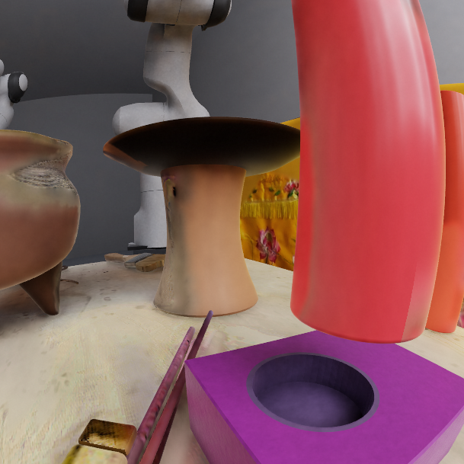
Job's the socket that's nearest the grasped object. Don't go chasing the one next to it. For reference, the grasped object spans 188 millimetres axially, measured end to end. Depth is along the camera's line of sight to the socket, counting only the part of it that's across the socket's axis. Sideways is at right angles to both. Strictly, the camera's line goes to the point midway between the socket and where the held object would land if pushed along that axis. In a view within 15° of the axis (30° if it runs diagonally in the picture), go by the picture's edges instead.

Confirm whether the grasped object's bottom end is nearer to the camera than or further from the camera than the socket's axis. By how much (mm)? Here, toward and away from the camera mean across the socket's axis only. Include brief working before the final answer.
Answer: Bottom at (357, 316), socket at (314, 384)
Gap along the axis ≈ 24.0 mm
Pushed straight in, it lands at (342, 391)
Its miss has a component of 1.6 px nearer to the camera
Scale that way ≈ 1.83 px/mm
Offset = 1.6 / 1.83 = 0.9 mm
Answer: 0.9 mm nearer
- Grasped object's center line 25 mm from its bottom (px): (367, 219)
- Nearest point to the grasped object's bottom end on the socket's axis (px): (325, 310)
